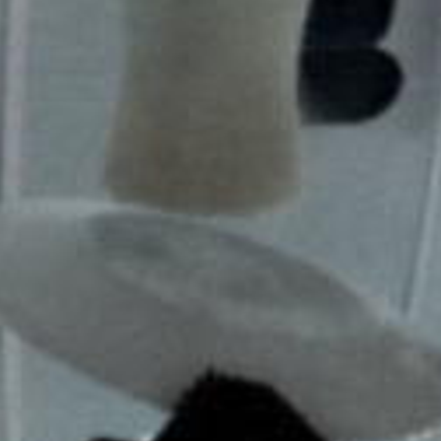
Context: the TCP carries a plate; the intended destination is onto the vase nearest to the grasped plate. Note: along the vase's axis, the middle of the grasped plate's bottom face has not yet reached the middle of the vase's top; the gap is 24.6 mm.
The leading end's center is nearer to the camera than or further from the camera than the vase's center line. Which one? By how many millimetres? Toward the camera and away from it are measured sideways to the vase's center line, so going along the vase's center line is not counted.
Can't tell exactly from this view: probably between 11.0 mm nearer and 5.0 mm further. A closer look or another angle would help.
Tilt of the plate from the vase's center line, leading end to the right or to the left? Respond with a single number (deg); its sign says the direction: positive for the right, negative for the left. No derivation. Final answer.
+13.3
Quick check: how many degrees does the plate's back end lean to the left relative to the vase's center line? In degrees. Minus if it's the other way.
+13.3
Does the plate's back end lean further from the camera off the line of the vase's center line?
No
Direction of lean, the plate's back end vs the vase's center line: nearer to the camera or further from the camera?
Nearer
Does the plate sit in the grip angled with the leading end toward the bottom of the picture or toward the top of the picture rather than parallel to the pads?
Up
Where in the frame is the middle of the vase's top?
(200, 184)
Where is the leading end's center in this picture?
(226, 267)
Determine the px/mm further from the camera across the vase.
0.9
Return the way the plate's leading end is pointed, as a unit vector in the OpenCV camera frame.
[0.30, -0.95, -0.11]
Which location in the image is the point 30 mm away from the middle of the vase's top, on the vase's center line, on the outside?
(194, 281)
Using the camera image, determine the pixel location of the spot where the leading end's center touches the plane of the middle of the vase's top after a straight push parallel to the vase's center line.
(232, 187)
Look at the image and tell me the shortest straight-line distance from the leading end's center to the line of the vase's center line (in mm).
9.0
